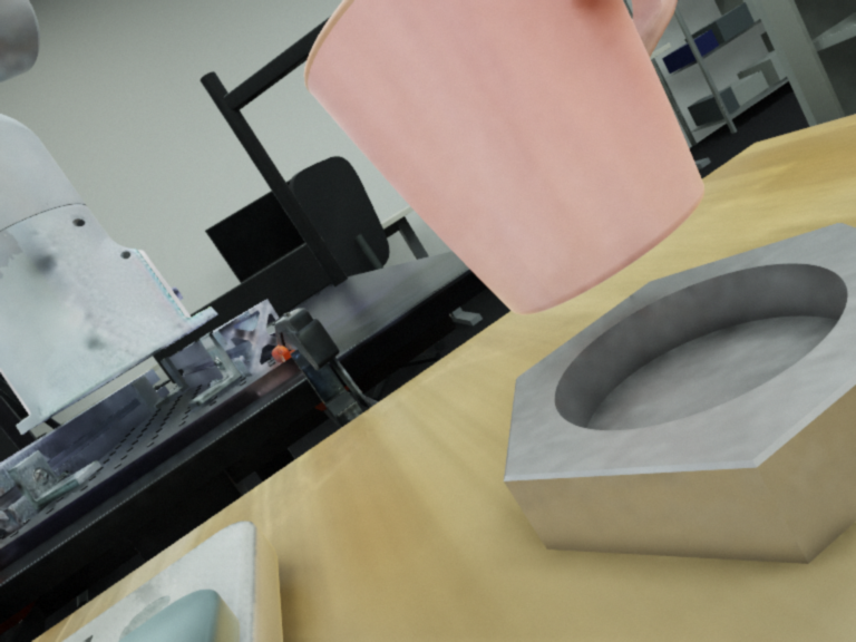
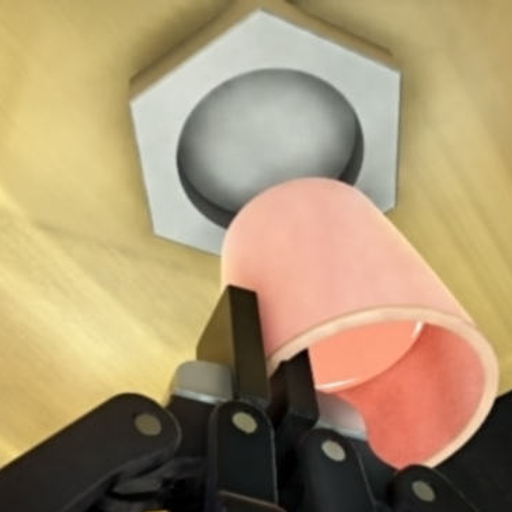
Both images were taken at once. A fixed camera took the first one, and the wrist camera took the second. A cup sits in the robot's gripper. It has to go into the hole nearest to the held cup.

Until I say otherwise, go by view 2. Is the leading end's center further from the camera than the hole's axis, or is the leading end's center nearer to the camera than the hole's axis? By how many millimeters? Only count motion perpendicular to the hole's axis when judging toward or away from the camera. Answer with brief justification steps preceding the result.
View 2: leading end at [300, 244], hole at [270, 158]
View 1: leading end at [605, 254], hole at [683, 340]
Let g be the gap along the axis, d the offset away from view 2's camera, and s the offset to the right in view 2
s ≈ 2.6 mm
In view 2 it looks 26.1 mm out along the axis: 0.48 g + 0.87 d - 0.01 s = 26.1
In view 1 it looks 23.6 mm out along the axis: 0.92 g + 0.39 d - 0.06 s = 23.6
Solving: g = 17.1 mm, d = 20.6 mm
So: Further, 20.6 mm
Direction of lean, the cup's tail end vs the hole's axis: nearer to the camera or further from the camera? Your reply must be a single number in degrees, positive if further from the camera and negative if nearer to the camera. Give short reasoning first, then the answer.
If it were straight, the cup would be seen about 35° from end-on
It's seen about 39° from end-on
Its tail end leans 39 - 35 = 4° further from the camera, so its leading end points nearer to the camera
So: +4
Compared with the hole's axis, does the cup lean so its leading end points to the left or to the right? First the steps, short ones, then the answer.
Leading end at [300, 244]
50 mm back along its center line: [348, 364]
If it were straight, that would be at [329, 361]
The difference has a component of 17.0 px to the right
At about 4.13 px/mm, that's 17.0 / 4.13 = 4.1 mm
Its tail end leans asin(4.1 / 50) = 5° that way, so its leading end points to the left
So: Left
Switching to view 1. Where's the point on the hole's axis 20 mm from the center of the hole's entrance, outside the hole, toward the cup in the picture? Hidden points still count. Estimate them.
[635, 251]
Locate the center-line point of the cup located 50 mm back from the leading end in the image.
[473, 60]
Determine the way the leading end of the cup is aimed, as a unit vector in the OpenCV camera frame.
[0.59, 0.80, 0.11]
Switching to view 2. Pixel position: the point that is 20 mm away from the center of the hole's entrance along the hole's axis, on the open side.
[279, 193]
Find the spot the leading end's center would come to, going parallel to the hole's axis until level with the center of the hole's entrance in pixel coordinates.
[293, 213]
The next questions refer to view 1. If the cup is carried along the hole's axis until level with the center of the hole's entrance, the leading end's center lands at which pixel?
[641, 320]
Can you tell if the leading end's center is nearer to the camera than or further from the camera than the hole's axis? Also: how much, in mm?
Further, 19.8 mm
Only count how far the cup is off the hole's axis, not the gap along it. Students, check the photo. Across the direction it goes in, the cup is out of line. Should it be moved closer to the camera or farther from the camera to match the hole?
Closer
